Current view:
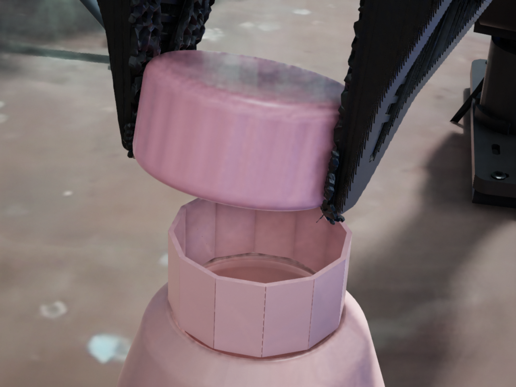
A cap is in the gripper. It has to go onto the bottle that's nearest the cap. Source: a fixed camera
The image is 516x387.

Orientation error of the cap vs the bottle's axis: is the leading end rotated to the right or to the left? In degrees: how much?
Left, 8.0°

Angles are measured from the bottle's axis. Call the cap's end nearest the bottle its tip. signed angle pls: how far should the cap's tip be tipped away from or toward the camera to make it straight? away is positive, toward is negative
+12.6°

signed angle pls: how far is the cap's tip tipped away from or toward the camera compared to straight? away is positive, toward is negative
-12.6°

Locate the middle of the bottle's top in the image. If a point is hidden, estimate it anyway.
(260, 231)

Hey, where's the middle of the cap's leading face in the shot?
(237, 174)

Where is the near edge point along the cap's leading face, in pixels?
(237, 210)

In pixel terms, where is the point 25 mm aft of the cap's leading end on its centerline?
(255, 78)

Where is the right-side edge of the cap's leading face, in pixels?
(339, 193)

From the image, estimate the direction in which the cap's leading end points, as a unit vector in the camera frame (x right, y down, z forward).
[-0.19, 0.93, 0.31]

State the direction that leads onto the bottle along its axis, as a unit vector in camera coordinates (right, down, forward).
[-0.04, 0.85, 0.52]

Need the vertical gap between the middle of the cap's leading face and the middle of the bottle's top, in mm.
16.9 mm

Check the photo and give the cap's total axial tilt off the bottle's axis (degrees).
14.9°
